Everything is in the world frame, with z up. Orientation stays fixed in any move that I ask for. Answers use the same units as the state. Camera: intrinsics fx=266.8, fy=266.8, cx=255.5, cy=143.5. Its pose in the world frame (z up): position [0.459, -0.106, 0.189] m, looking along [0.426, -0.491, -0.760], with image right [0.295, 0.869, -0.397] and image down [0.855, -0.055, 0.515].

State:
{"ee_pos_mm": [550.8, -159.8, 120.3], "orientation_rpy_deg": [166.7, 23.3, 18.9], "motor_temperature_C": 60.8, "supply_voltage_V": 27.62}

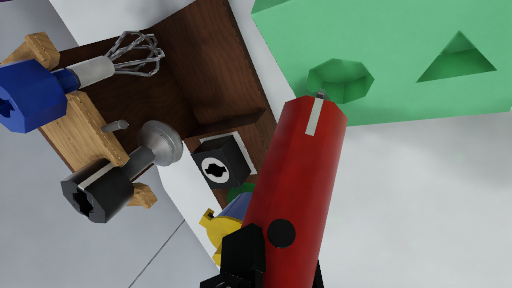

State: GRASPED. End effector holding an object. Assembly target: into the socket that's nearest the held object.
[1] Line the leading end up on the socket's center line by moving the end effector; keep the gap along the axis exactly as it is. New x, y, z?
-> [552.9, -150.6, 119.2]
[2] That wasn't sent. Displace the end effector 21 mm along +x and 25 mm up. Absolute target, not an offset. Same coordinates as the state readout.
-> [571.8, -159.8, 145.3]
